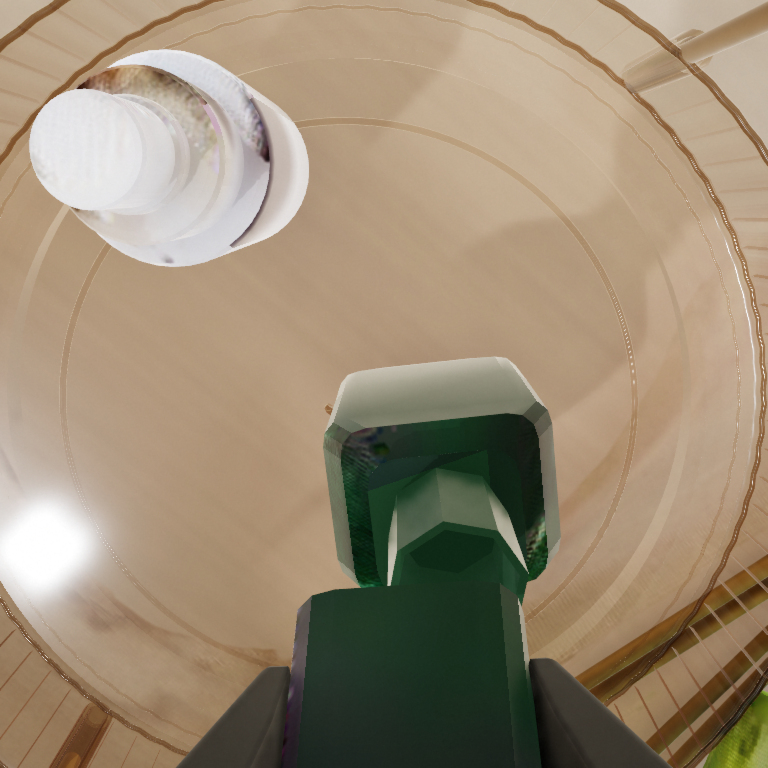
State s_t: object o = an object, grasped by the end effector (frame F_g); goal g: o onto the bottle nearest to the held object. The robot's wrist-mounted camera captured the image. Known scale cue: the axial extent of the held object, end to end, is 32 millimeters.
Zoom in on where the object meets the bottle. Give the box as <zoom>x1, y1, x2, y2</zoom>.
<zoom>240, 378, 630, 768</zoom>
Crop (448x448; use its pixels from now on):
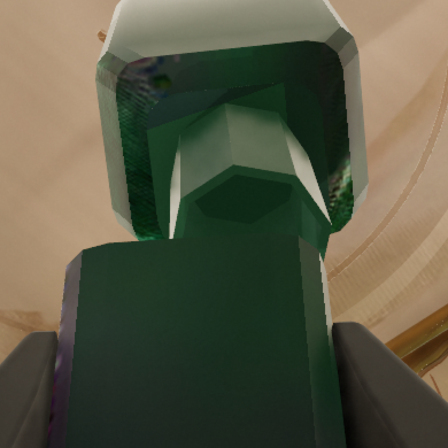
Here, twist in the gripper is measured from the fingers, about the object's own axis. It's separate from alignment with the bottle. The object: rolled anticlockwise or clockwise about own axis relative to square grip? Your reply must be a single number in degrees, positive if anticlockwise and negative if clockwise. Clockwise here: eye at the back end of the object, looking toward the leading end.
4
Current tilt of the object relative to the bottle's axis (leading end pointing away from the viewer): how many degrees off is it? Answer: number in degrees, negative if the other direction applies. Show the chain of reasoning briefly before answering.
Leading end at (200, 334)
10 mm back along its center line: (200, 400)
If it were straight, that would be at (201, 382)
The difference has a component of 20.0 px away from the viewer
At about 8.28 px/mm, that's 20.0 / 8.28 = 2.4 mm
Its back end leans asin(2.4 / 10) = 14° that way, so its leading end points toward the viewer
=> -14
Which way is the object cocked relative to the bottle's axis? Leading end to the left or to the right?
Right
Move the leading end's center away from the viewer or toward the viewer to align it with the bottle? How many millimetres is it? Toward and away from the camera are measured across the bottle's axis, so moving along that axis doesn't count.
Away, 2.1 mm
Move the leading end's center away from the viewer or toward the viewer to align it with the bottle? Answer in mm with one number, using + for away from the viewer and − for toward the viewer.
2.1
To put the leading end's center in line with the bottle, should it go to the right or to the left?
Right
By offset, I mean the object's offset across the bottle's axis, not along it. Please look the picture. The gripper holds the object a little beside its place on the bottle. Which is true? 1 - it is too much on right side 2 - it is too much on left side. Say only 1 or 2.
2
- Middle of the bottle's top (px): (250, 241)
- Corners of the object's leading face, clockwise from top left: (56, 246), (324, 228), (332, 416), (89, 429)
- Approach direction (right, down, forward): [0.01, -0.21, 0.98]
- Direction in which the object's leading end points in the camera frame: [0.02, -0.44, 0.90]
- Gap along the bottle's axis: 28.8 mm
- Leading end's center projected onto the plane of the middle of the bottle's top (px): (196, 232)
